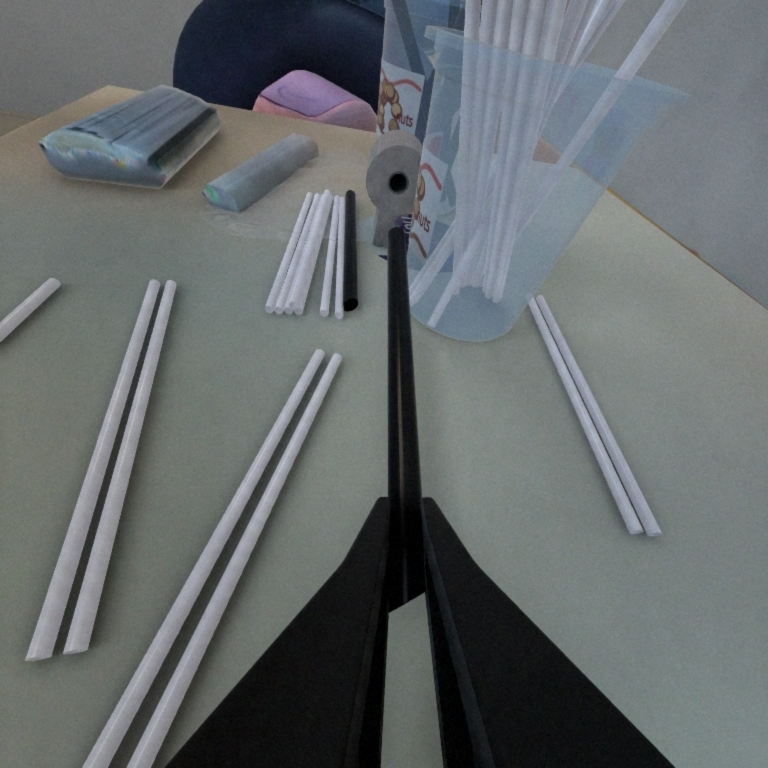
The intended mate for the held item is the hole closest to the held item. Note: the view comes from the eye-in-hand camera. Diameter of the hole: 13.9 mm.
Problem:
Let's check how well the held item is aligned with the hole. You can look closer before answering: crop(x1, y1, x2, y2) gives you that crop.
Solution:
crop(290, 120, 460, 290)
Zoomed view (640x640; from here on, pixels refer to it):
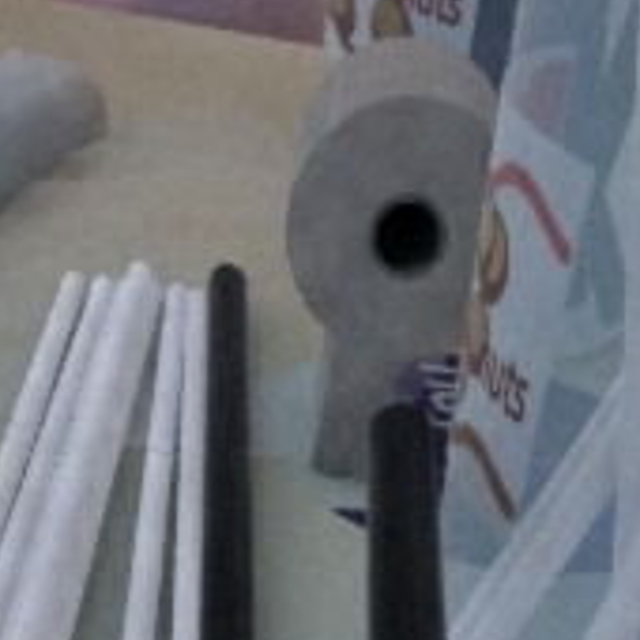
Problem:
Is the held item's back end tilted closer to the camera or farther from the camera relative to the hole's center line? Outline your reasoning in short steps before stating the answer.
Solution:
Leading end at (400, 435)
50 mm back along its center line: (405, 608)
If it were straight, that would be at (406, 595)
The difference has a component of 12.8 px farther from the camera
At about 6.17 px/mm, that's 12.8 / 6.17 = 2.1 mm
Its back end leans asin(2.1 / 50) = 2° that way, so its leading end points closer to the camera
=> Farther
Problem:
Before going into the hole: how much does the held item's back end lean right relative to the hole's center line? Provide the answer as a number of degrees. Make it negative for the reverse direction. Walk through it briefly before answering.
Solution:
Leading end at (400, 435)
50 mm back along its center line: (405, 608)
If it were straight, that would be at (406, 595)
The difference has a component of 1.5 px left
At about 6.94 px/mm, that's 1.5 / 6.94 = 0.2 mm
Its back end leans asin(0.2 / 50) = 0° that way
=> 0
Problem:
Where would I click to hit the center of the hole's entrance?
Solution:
(407, 238)
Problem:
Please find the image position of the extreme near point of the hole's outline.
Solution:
(406, 201)
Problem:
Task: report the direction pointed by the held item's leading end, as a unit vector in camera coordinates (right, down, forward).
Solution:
[0.01, -0.77, 0.64]
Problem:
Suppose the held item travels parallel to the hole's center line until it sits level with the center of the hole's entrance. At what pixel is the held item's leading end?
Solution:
(392, 238)
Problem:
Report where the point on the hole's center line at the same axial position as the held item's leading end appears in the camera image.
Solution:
(420, 435)
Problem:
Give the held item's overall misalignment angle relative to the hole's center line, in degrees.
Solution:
2 degrees
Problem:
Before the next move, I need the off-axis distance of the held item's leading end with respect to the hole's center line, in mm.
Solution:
3.4 mm
